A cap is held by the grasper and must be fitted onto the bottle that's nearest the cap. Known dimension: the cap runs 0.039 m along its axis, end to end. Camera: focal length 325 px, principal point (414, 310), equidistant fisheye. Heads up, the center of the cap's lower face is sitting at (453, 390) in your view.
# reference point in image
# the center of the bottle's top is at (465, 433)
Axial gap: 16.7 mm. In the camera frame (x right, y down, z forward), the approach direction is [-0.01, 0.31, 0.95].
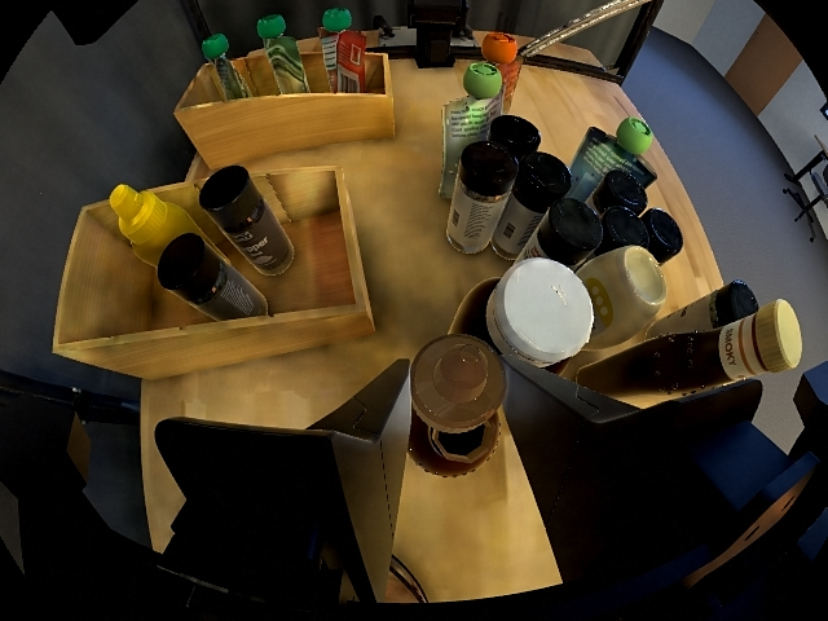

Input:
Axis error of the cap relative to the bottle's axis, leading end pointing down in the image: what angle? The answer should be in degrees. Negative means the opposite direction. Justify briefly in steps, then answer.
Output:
Leading end at (453, 390)
30 mm back along its center line: (465, 364)
If it were straight, that would be at (469, 381)
The difference has a component of 17.3 px up in the image
At about 3.83 px/mm, that's 17.3 / 3.83 = 4.5 mm
Its tail end leans asin(4.5 / 30) = 9° that way, so its leading end points down in the image
Final answer: 9
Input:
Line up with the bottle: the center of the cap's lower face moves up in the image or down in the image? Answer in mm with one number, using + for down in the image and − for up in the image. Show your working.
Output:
Leading end at (453, 390), bottle at (465, 433)
Gap along the axis ≈ 16.7 mm
Pushed straight on, it lands at (448, 393)
Its miss has a component of 40.4 px up in the image
Scale that way ≈ 2.5 px/mm
Offset = 40.4 / 2.5 = 16.2 mm
Final answer: 16.2
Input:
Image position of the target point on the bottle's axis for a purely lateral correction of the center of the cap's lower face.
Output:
(473, 435)
